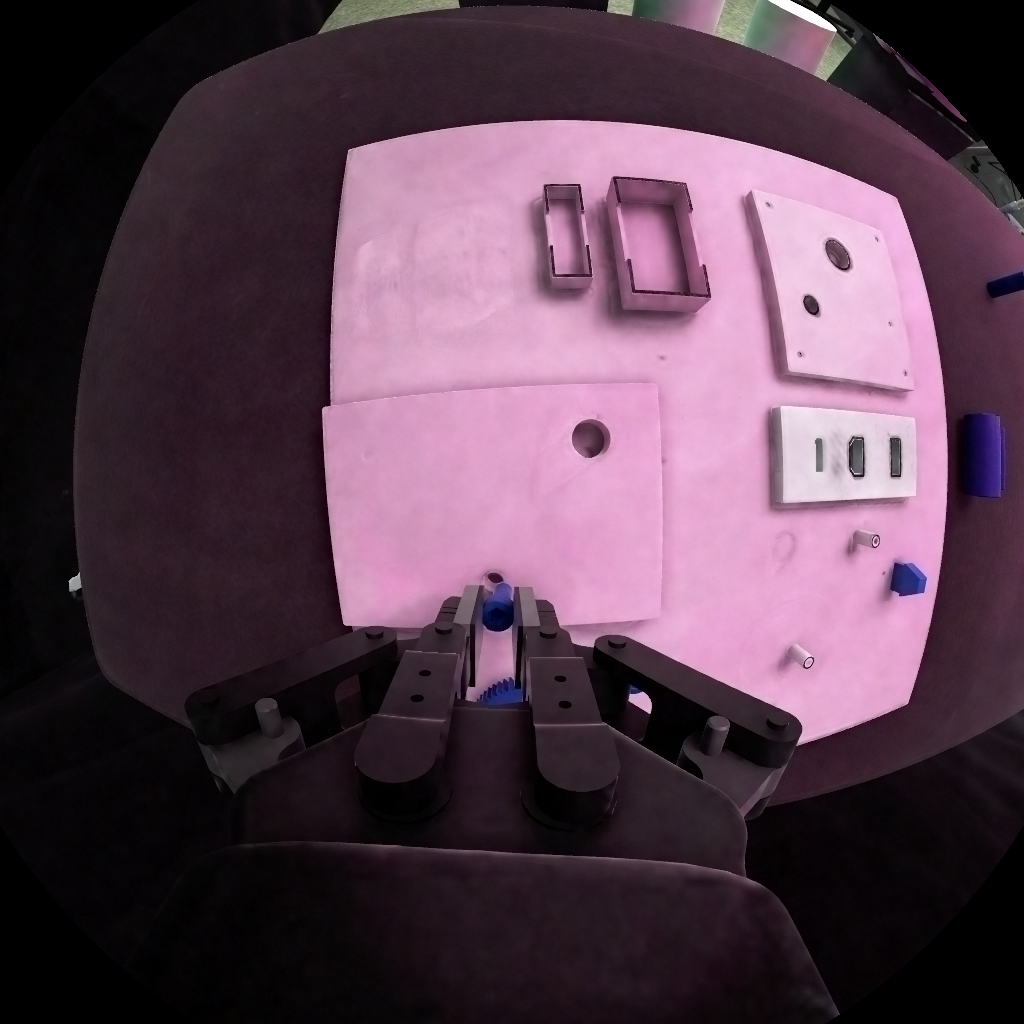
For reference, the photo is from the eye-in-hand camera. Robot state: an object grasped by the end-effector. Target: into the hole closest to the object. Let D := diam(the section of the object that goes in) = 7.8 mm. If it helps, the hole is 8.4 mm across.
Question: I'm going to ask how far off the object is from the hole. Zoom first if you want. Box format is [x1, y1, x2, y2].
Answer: [450, 540, 550, 640]
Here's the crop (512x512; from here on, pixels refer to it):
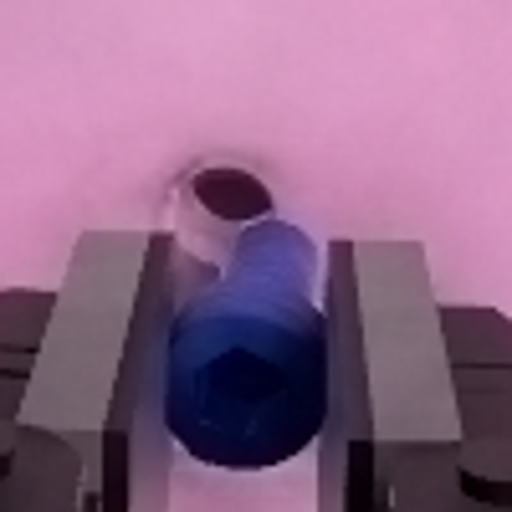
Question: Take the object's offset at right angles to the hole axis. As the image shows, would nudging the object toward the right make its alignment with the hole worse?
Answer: Yes
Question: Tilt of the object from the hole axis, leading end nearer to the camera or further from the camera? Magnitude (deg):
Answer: 3° nearer
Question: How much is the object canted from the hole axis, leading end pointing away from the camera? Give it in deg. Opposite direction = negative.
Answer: -3
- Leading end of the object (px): (273, 262)
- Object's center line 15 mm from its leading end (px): (256, 331)
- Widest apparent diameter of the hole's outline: 99 px
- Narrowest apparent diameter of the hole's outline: 94 px
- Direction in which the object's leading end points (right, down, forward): [0.07, -0.17, 0.98]
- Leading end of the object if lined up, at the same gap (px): (218, 235)
